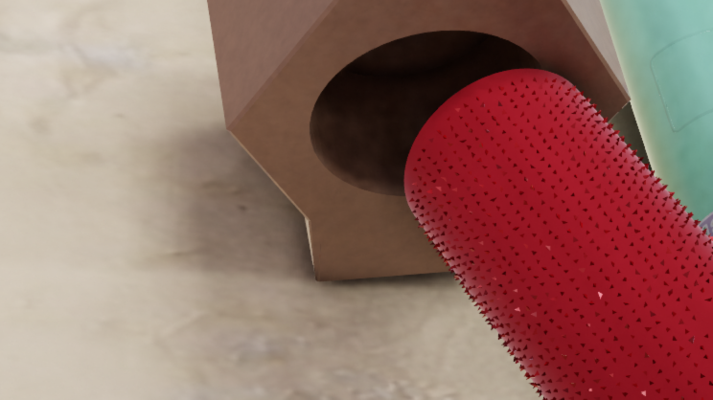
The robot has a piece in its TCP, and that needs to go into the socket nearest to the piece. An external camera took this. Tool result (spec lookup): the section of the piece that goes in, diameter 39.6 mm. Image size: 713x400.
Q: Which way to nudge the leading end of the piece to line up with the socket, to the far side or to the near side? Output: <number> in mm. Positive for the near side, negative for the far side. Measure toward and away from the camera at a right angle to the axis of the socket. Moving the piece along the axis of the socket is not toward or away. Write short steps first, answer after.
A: Leading end at [495, 153], socket at [430, 116]
Gap along the axis ≈ 6.0 mm
Pushed straight in, it lands at [489, 128]
Its miss has a component of 25.8 px to the far side
Scale that way ≈ 3.51 px/mm
Offset = 25.8 / 3.51 = 7.4 mm
So: 7.4

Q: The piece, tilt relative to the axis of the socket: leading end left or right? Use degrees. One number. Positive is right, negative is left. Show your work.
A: Leading end at [495, 153]
50 mm back along its center line: [626, 317]
If it were straight, that would be at [552, 373]
The difference has a component of 84.8 px right
At about 6.0 px/mm, that's 84.8 / 6.0 = 14.1 mm
Its tail end leans asin(14.1 / 50) = 16° that way, so its leading end points left
So: -16

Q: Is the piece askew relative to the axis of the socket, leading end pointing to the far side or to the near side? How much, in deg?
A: 9° to the far side
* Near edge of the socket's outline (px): [409, 35]
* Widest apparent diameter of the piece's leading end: 205 px
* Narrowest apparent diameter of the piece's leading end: 146 px
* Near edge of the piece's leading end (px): [473, 78]
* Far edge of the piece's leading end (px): [516, 223]
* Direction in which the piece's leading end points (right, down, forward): [-0.34, -0.54, 0.77]
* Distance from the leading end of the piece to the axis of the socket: 12.4 mm
